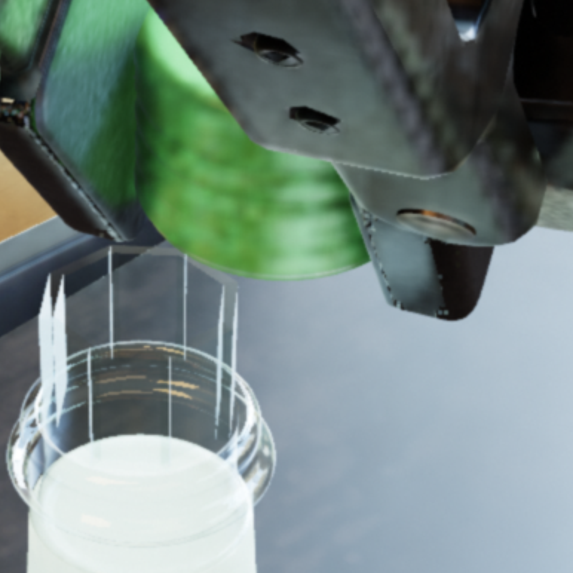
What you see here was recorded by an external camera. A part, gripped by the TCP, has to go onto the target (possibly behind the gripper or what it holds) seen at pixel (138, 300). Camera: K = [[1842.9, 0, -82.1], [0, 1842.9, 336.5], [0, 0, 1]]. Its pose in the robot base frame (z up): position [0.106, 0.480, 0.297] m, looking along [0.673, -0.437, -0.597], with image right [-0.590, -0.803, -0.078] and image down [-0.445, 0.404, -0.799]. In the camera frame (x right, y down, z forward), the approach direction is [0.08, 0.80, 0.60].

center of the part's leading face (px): (279, 185)
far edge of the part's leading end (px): (277, 94)
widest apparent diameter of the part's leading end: 295 px
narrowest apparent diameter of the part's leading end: 192 px
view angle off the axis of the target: 54°
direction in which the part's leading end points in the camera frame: [0.09, 0.69, 0.71]
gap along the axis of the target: 19.5 mm
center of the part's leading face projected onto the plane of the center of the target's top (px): (271, 360)

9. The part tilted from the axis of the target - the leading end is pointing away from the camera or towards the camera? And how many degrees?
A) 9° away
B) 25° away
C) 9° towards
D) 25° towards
A

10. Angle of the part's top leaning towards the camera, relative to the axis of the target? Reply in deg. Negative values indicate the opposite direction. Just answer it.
+9

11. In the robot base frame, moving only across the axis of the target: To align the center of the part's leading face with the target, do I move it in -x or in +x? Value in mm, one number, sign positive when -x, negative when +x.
-15.6

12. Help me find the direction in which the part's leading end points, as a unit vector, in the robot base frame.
[0.12, -0.11, -0.99]

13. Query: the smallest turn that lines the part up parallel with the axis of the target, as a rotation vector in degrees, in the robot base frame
[6, 7, 0]

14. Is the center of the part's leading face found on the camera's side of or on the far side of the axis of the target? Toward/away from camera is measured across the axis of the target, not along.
camera's side

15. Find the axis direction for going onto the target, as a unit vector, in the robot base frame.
[0.00, 0.00, -1.00]

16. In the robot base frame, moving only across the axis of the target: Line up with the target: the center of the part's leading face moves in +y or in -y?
+y

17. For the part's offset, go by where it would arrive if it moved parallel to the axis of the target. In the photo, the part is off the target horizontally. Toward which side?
The right side
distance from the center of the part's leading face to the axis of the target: 15.8 mm
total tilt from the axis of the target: 9°
